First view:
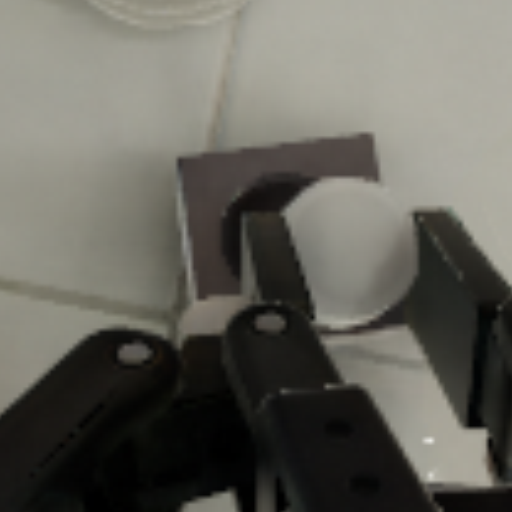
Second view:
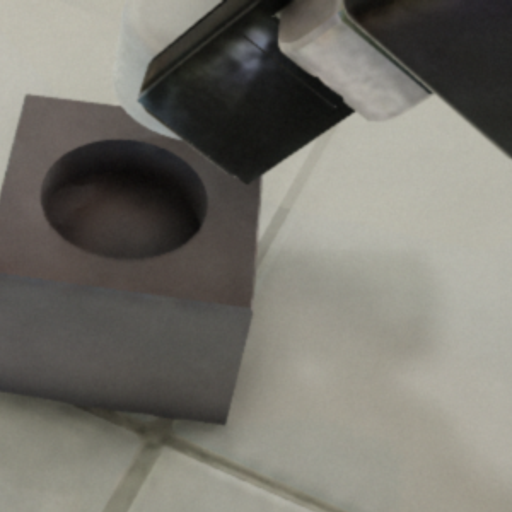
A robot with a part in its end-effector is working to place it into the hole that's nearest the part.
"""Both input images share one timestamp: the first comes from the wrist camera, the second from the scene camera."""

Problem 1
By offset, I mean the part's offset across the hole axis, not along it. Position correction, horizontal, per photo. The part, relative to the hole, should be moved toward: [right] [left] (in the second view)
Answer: Left

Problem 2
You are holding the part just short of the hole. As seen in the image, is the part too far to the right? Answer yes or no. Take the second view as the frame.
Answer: Yes

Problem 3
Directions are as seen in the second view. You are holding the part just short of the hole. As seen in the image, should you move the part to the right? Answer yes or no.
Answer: No

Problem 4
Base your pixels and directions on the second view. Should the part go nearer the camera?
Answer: Yes

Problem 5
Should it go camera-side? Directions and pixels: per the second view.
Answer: Yes.
